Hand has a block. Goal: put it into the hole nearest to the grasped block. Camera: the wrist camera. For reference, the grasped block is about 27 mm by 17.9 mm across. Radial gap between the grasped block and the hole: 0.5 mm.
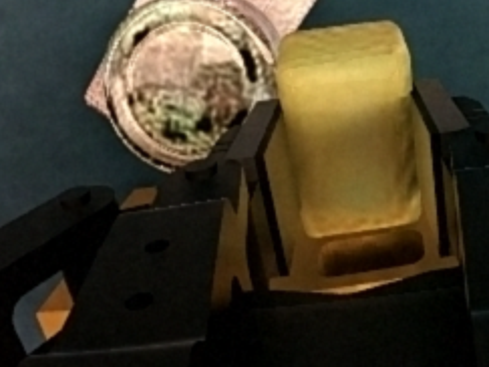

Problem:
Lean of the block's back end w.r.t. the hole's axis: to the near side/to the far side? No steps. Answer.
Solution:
Near side
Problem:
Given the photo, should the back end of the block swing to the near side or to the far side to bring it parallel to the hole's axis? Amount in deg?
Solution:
Far side, 10 degrees
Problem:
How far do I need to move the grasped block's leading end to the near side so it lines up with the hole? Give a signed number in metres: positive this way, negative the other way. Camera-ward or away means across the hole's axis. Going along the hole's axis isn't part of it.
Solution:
-0.0118
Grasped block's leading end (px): (364, 216)
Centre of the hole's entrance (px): (371, 252)
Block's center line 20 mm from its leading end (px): (352, 138)
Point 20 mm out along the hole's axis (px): (360, 181)
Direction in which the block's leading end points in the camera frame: [0.12, 0.91, 0.39]
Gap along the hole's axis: 0.0160 m
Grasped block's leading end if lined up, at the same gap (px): (362, 196)
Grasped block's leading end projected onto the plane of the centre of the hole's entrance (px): (373, 275)
